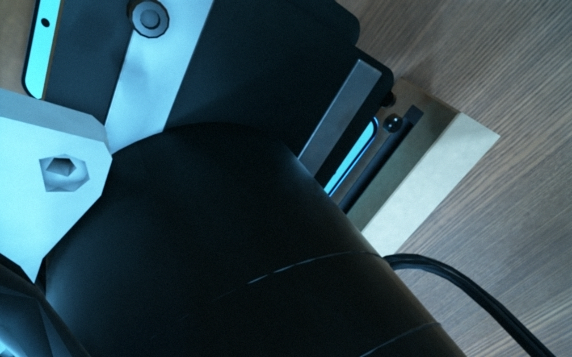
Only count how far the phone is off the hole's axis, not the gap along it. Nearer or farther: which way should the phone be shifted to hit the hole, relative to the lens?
Nearer
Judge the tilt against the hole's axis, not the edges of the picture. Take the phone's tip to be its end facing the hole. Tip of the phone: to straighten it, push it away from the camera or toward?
Away
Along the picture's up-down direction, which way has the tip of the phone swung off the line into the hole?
Downward
